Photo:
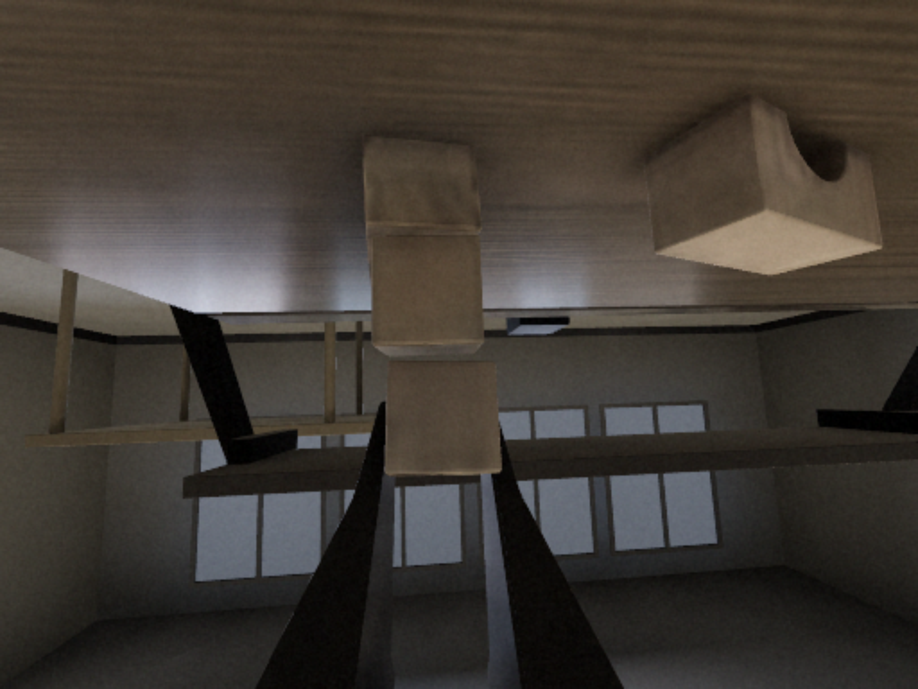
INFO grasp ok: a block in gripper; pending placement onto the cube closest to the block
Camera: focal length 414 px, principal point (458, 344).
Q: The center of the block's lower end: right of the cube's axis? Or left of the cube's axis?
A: Right
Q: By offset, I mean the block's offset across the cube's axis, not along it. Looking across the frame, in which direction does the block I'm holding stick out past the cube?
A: To the right.
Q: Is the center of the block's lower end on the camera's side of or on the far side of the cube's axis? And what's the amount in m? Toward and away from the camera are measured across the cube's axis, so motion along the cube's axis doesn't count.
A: Can't tell exactly from this view: probably between 0.0070 m to the camera's side and 0.0120 m to the far side. A closer look or another angle would help.
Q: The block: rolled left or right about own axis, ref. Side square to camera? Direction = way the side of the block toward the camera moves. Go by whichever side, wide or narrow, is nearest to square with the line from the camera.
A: Right
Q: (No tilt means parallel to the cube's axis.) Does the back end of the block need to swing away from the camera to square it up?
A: Yes
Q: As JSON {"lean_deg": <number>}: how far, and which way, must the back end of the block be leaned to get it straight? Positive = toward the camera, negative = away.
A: {"lean_deg": -11}
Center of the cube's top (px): (429, 351)
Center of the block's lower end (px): (437, 373)
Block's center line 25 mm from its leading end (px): (438, 460)
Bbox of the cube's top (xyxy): [371, 343, 486, 357]
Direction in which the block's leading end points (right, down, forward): [-0.02, -0.95, 0.31]
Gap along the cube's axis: 0.0064 m
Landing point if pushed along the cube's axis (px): (437, 352)
